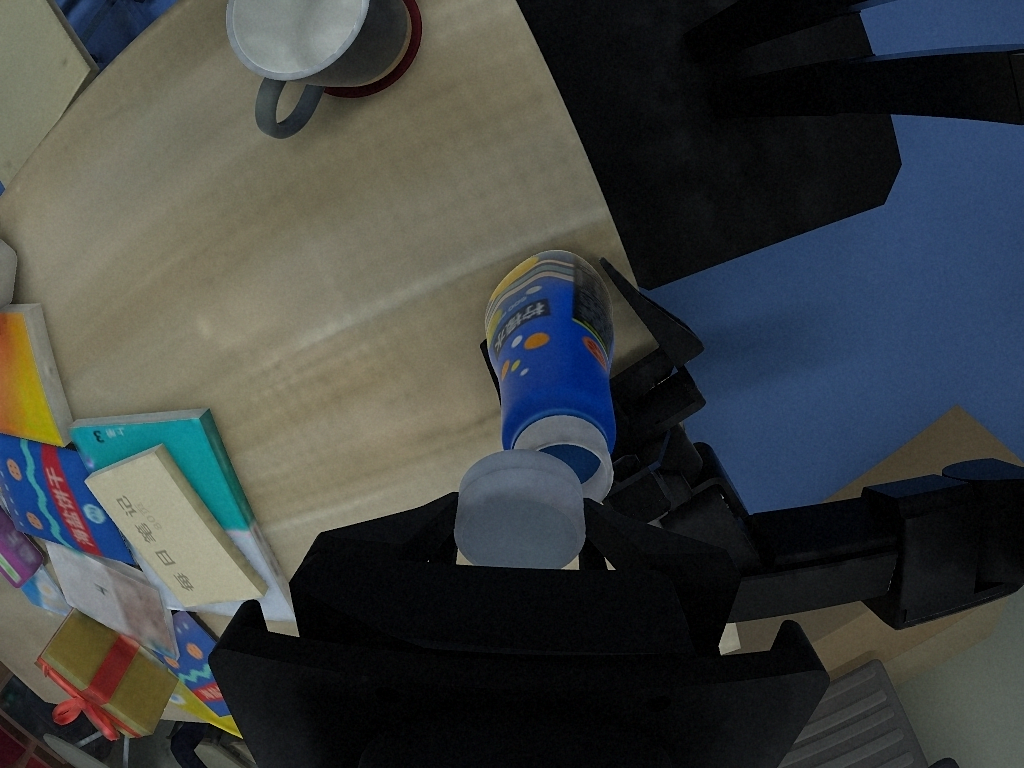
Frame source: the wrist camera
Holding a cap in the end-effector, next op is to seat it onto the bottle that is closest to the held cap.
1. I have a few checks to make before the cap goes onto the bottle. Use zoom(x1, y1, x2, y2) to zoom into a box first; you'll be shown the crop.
zoom(330, 260, 680, 610)
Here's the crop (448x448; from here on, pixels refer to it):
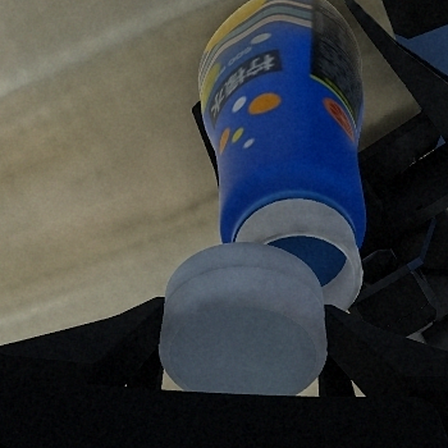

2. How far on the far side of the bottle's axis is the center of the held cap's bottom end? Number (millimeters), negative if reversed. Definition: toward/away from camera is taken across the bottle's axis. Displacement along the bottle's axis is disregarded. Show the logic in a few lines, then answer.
Leading end at (243, 302), bottle at (297, 283)
Gap along the axis ≈ 5.8 mm
Pushed straight on, it lands at (244, 288)
Its miss has a component of 4.0 px farther from the camera
Scale that way ≈ 2.98 px/mm
Offset = 4.0 / 2.98 = 1.3 mm
Answer: 1.3

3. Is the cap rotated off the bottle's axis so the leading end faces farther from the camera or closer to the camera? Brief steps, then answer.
If it were straight, the cap would be seen about 39° from end-on
It's seen about 43° from end-on
Its rear end leans 43 - 39 = 4° farther from the camera, so its leading end points closer to the camera
Answer: closer
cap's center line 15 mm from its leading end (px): (243, 343)
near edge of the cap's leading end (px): (240, 240)
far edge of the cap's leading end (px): (246, 355)
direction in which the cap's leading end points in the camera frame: [0.03, -0.51, 0.86]
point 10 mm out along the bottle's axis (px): (299, 307)
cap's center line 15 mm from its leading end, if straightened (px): (242, 340)
